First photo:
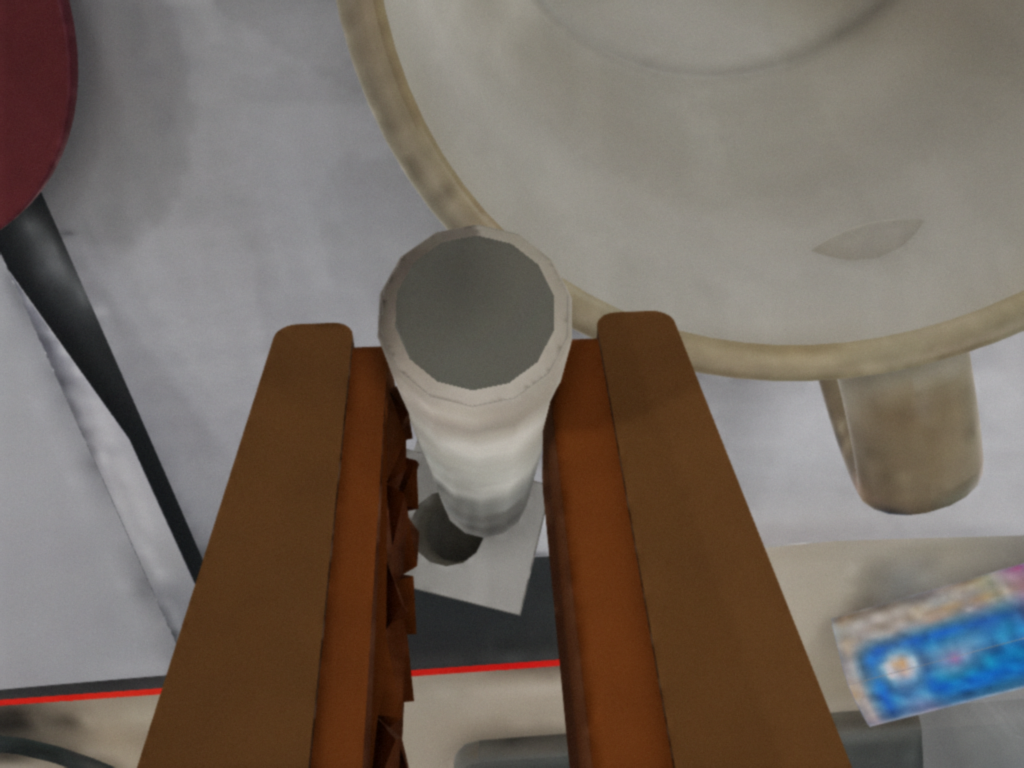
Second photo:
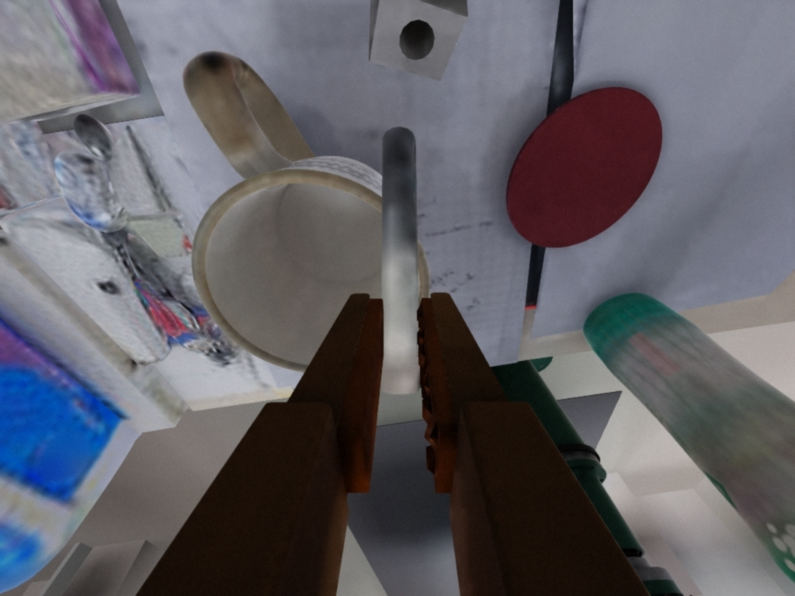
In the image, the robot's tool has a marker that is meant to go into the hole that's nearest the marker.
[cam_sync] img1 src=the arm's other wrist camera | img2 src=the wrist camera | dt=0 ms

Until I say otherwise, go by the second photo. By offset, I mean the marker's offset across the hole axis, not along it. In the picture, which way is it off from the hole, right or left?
left
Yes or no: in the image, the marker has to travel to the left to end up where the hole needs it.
No
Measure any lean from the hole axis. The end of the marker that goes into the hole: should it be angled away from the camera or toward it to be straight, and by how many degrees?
Away from the camera, 4°
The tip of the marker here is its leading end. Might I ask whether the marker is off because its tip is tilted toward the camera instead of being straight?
Yes
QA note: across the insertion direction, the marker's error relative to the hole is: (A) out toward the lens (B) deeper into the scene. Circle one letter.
B
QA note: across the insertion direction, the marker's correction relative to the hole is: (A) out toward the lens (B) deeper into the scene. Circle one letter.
A
